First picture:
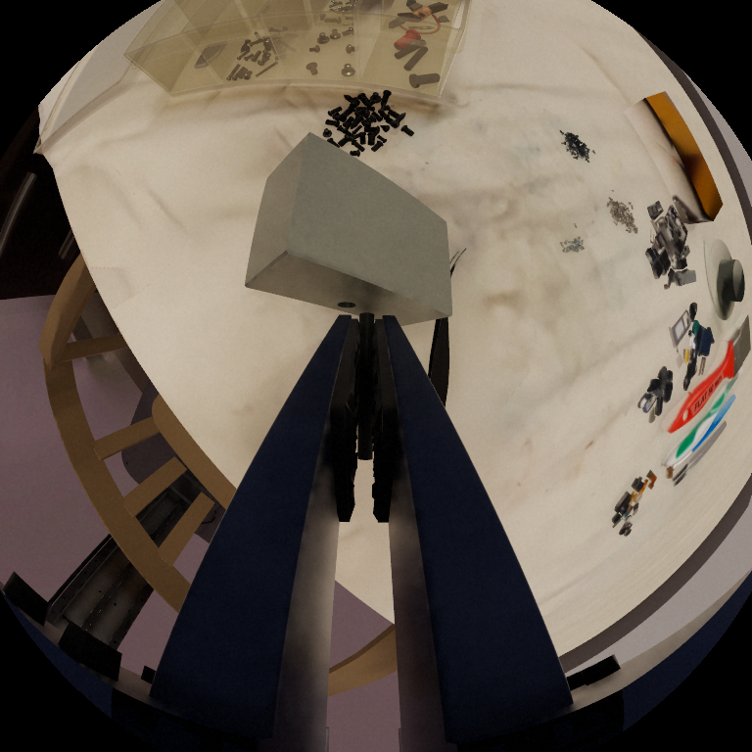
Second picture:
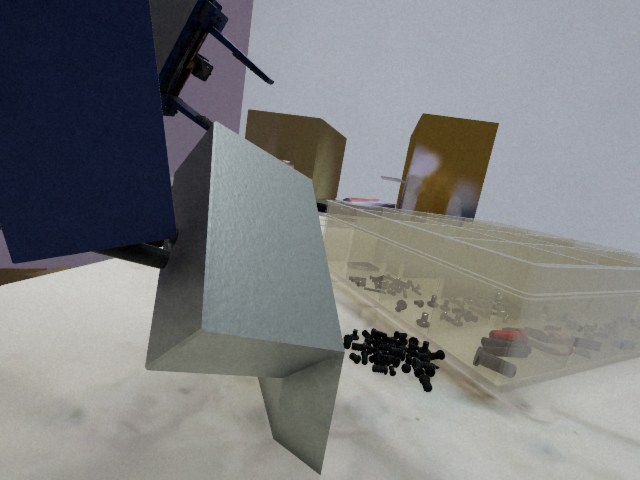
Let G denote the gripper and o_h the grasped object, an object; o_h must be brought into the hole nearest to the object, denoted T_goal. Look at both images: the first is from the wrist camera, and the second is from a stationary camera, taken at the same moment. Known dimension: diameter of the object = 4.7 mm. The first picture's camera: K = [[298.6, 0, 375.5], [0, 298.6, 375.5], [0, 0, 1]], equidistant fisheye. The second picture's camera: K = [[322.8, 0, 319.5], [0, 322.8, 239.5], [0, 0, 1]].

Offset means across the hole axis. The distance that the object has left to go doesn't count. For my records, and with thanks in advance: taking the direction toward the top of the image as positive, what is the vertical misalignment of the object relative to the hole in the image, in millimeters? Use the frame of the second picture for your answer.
-6 mm

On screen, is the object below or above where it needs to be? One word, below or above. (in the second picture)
below

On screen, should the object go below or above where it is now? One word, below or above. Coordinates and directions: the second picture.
above

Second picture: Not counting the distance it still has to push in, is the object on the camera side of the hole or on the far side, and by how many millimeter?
On the camera side, 5 mm.

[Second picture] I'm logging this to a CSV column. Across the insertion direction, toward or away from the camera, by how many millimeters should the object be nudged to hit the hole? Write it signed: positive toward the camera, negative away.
-5

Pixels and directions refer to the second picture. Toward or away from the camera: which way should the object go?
Away from the camera
